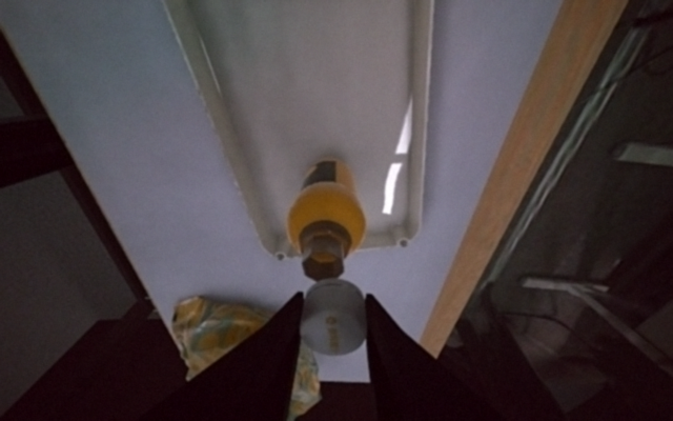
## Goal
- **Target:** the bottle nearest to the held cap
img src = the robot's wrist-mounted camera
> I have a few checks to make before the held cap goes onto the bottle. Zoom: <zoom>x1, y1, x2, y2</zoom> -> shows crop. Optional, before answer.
<zoom>290, 220, 420, 350</zoom>
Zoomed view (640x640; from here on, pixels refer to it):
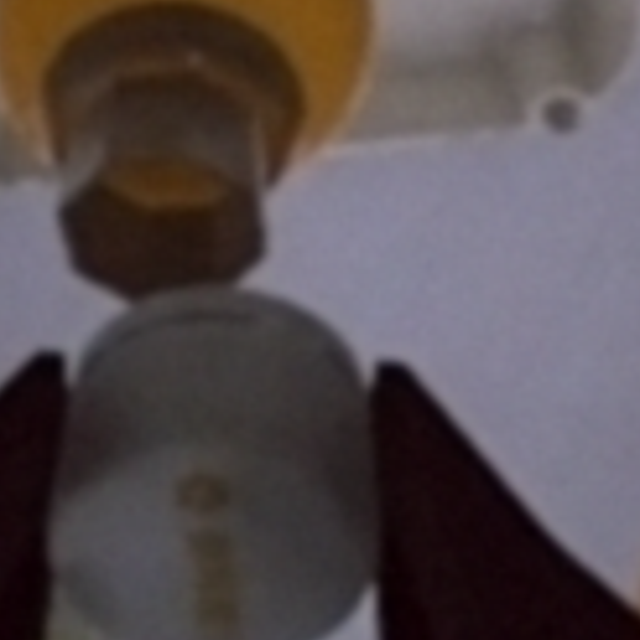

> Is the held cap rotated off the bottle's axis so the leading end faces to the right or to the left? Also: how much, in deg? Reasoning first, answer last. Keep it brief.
Leading end at (218, 399)
10 mm back along its center line: (215, 480)
If it were straight, that would be at (217, 487)
The difference has a component of 2.2 px to the left
At about 10.34 px/mm, that's 2.2 / 10.34 = 0.2 mm
Its tail end leans asin(0.2 / 10) = 1° that way, so its leading end points to the right
Answer: right, 1°

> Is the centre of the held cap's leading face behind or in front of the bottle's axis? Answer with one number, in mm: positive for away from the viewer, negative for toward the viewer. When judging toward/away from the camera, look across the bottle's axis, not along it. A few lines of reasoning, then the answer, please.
Leading end at (218, 399), bottle at (163, 235)
Gap along the axis ≈ 19.7 mm
Pushed straight on, it lands at (220, 259)
Its miss has a component of 22.0 px away from the viewer
Scale that way ≈ 6.04 px/mm
Offset = 22.0 / 6.04 = 3.6 mm
Answer: +3.6

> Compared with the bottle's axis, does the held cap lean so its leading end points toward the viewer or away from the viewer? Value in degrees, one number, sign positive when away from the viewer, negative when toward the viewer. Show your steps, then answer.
Leading end at (218, 399)
10 mm back along its center line: (215, 480)
If it were straight, that would be at (217, 487)
The difference has a component of 6.1 px toward the viewer
At about 6.35 px/mm, that's 6.1 / 6.35 = 1.0 mm
Its tail end leans asin(1.0 / 10) = 6° that way, so its leading end points away from the viewer
Answer: +6
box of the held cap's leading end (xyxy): [71, 284, 368, 501]
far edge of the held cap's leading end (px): (212, 501)
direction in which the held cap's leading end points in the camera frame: [0.02, -0.42, 0.91]
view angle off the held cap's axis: 47°
